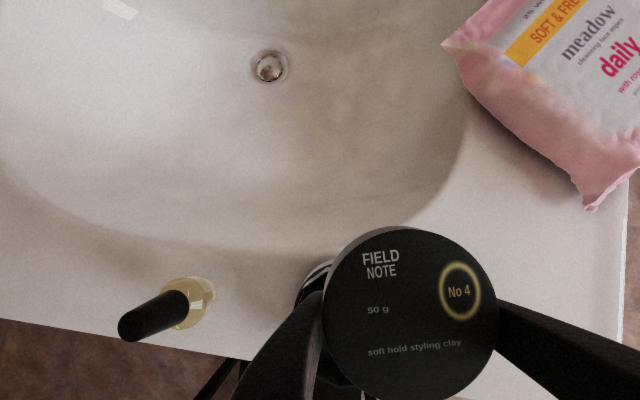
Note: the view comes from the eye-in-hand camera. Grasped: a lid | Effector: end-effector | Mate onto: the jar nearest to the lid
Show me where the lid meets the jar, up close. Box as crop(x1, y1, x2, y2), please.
crop(170, 80, 490, 400)
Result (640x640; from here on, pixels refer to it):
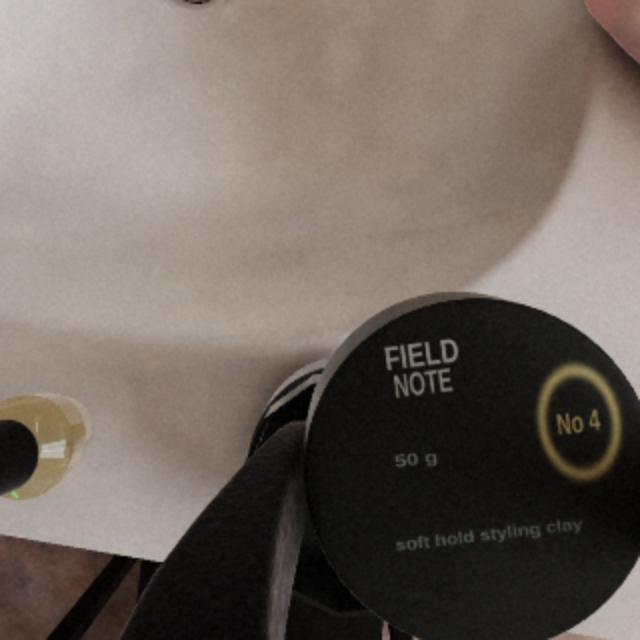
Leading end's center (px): (455, 441)
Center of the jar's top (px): (353, 495)
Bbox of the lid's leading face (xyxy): [305, 291, 608, 592]
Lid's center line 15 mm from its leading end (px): (474, 466)
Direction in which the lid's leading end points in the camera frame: [0.03, 0.01, 1.00]
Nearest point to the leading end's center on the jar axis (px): (356, 531)
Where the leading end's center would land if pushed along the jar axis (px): (438, 418)
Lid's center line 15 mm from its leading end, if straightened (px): (471, 462)
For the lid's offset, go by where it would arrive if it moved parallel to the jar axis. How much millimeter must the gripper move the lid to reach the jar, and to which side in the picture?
30.0 mm to the left
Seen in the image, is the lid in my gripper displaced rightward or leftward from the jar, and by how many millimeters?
Rightward, 30.0 mm
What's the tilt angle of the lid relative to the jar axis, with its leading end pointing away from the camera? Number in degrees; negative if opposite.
-4
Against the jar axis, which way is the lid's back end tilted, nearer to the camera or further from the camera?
Further
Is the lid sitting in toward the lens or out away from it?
in
